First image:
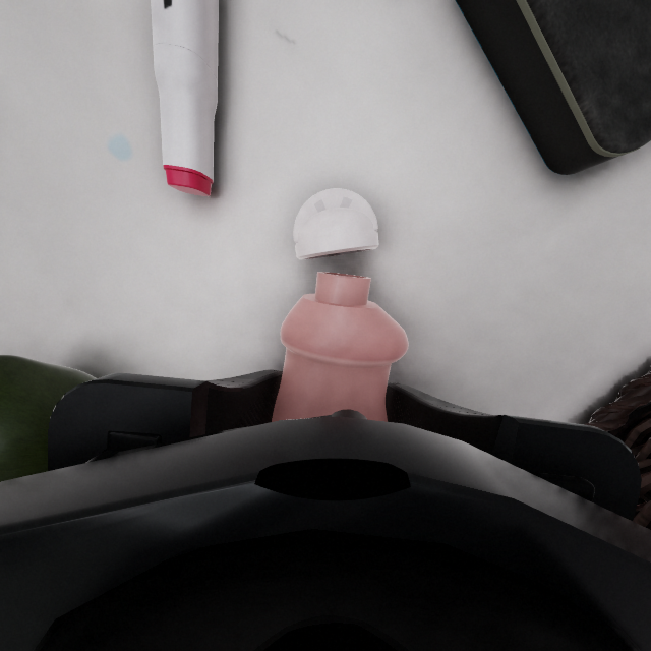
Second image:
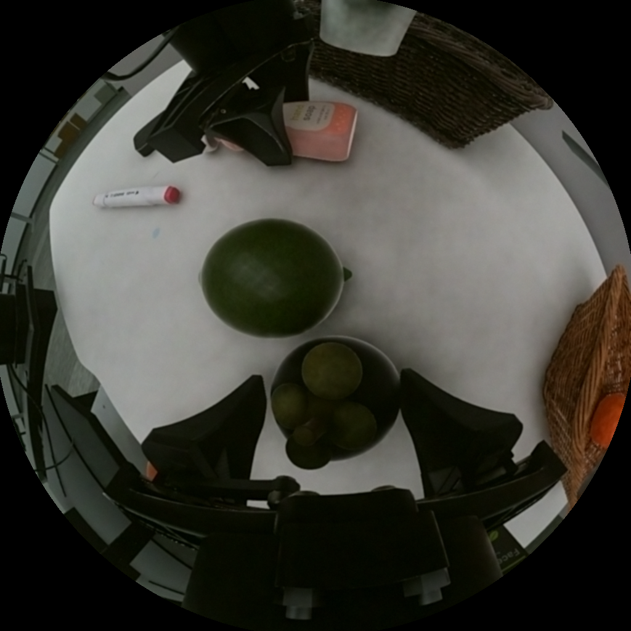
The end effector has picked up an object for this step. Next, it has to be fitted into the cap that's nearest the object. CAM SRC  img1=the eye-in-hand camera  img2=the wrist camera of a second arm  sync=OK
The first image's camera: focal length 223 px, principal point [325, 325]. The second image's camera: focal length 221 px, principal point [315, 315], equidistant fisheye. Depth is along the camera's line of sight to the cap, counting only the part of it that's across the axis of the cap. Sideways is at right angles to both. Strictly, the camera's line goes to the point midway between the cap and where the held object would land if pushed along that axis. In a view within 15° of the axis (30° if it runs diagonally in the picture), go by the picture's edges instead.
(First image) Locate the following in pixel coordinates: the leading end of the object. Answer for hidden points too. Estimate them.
[344, 274]
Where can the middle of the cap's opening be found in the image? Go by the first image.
[337, 254]
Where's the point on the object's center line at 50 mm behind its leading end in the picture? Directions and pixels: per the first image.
[327, 397]
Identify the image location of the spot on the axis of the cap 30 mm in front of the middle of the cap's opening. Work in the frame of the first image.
[346, 335]
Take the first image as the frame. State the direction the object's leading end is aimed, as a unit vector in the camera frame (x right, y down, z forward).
[0.11, -0.96, -0.27]
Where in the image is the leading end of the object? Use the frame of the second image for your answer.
[219, 131]
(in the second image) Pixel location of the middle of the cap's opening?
[212, 135]
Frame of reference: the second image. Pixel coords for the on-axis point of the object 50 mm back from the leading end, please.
[274, 128]
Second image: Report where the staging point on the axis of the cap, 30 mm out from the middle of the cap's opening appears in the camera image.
[244, 127]
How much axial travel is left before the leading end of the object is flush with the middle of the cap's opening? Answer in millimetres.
7.2 mm
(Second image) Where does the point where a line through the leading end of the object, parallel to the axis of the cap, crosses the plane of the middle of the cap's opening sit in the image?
[211, 133]
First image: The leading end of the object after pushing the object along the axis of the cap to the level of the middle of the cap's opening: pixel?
[341, 253]
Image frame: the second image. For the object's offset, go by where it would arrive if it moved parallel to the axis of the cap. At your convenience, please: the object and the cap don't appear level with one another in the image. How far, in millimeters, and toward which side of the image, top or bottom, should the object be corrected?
Toward the bottom, 2.2 mm
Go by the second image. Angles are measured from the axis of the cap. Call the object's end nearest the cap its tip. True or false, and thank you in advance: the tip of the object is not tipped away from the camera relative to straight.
False
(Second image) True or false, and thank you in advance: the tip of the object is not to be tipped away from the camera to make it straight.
True
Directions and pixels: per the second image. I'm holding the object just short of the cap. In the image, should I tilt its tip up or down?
Down
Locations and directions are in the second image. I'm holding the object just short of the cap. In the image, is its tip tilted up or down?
Up
